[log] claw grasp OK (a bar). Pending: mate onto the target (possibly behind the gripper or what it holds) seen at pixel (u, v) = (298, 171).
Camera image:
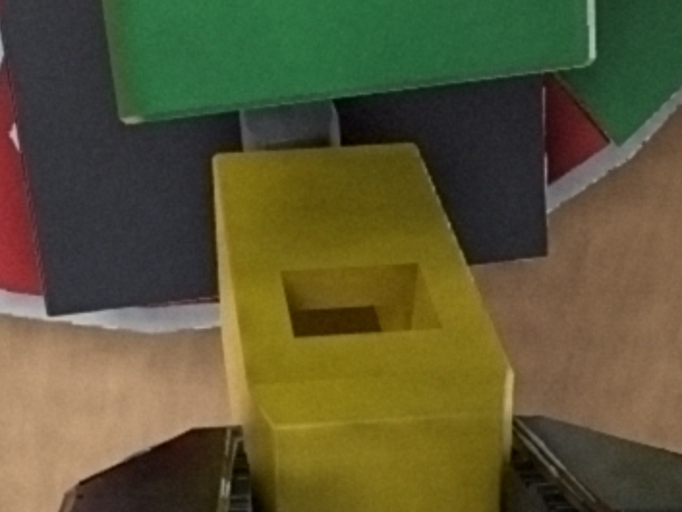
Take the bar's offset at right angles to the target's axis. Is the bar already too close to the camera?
No
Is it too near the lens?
No
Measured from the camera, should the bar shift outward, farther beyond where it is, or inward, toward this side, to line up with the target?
Inward
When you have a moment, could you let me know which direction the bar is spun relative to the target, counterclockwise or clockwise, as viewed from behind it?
Clockwise
